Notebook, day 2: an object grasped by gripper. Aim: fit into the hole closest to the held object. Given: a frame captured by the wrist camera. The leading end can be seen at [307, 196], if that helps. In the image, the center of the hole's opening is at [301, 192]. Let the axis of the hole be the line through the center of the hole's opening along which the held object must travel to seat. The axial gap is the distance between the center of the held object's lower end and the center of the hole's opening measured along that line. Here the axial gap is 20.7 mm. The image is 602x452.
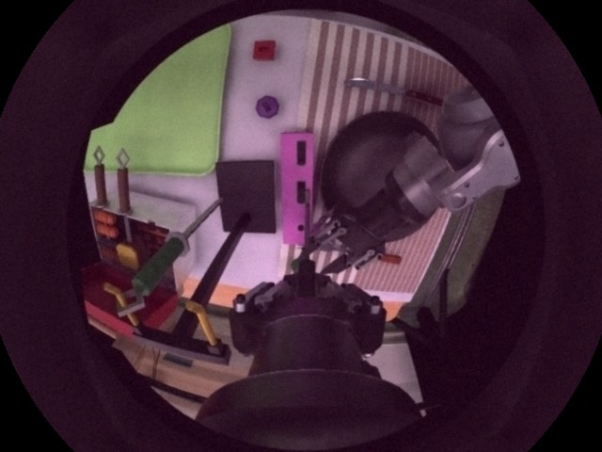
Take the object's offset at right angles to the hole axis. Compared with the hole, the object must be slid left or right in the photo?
Left

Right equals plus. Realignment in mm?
-8.8 mm

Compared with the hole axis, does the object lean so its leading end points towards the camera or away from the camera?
towards

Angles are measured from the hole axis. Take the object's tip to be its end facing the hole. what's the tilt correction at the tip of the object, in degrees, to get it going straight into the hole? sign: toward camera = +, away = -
-27°

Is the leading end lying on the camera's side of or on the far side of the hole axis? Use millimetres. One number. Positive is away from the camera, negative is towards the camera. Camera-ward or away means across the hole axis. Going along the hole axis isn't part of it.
-2.2

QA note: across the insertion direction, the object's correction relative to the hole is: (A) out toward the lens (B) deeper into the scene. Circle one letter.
B

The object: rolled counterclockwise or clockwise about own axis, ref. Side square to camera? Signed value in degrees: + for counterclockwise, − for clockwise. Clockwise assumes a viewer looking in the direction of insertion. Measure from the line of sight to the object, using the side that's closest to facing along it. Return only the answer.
0

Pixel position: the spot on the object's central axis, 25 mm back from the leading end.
[307, 210]

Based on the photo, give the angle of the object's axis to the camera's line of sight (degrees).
46

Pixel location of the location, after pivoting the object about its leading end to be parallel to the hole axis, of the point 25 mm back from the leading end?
[307, 202]
